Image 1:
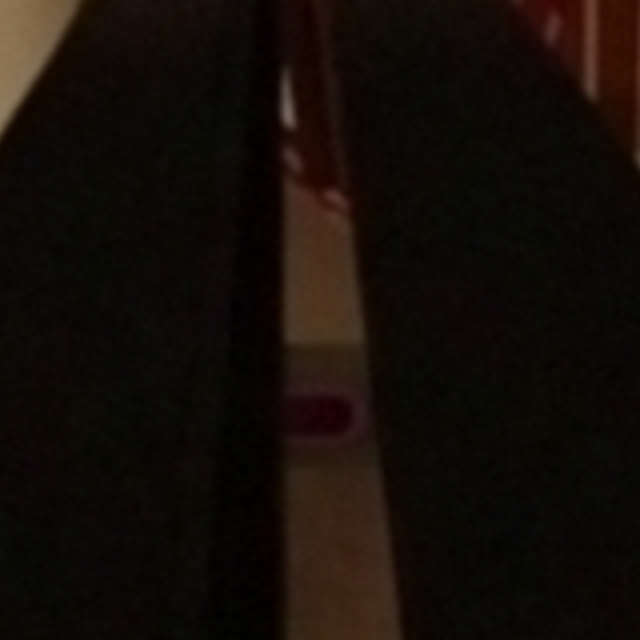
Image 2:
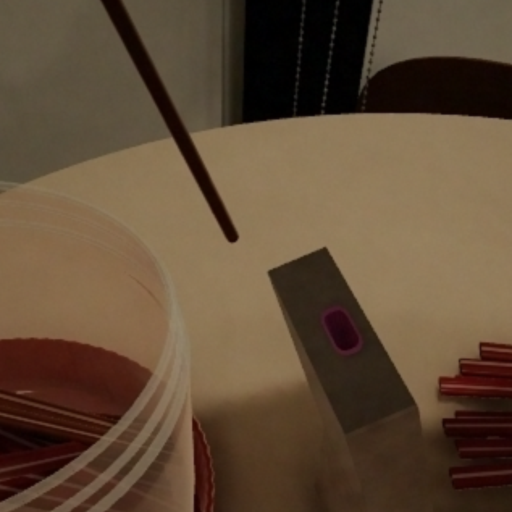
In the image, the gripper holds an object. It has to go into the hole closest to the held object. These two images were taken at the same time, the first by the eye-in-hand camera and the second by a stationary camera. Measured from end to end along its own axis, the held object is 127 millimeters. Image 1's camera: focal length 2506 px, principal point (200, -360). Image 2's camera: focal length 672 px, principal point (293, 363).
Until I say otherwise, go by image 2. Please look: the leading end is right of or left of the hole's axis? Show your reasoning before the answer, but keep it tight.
Leading end at (228, 227), hole at (341, 330)
Gap along the axis ≈ 21.9 mm
Pushed straight in, it lands at (271, 332)
Its miss has a component of 67.5 px left
Scale that way ≈ 6.67 px/mm
Offset = 67.5 / 6.67 = 10.1 mm
=> Left

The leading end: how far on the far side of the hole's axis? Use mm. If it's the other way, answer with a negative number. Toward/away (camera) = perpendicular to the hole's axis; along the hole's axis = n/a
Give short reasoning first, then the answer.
Image 2: leading end at (228, 227), hole at (341, 330)
Image 1: leading end at (342, 181), hole at (304, 416)
Let g be the gap along the axis, d the offset away from image 2's camera, and s the offset to the right in image 2
s ≈ -10.1 mm
In image 2 it looks 16.2 mm out along the axis: 0.63 g + 0.77 d + 0.06 s = 16.2
In image 1 it looks 7.2 mm across the axis (right is positive): 0.93 d - 0.36 s = 7.2
Solving: g = 22.0 mm, d = 3.8 mm
=> 3.8

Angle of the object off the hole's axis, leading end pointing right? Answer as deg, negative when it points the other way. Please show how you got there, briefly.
Leading end at (228, 227)
20 mm back along its center line: (157, 89)
If it were straight, that would be at (170, 85)
The difference has a component of 14.2 px left
At about 9.69 px/mm, that's 14.2 / 9.69 = 1.5 mm
Its tail end leans asin(1.5 / 20) = 4° that way, so its leading end points right
=> 4
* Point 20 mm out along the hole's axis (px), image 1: (278, 312)
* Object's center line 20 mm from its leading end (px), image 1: (322, 33)
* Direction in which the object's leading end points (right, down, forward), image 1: [0.11, 0.68, 0.72]
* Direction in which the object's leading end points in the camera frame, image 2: [0.29, 0.55, 0.78]
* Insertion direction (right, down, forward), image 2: [0.22, 0.57, 0.79]
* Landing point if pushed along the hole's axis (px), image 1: (365, 302)
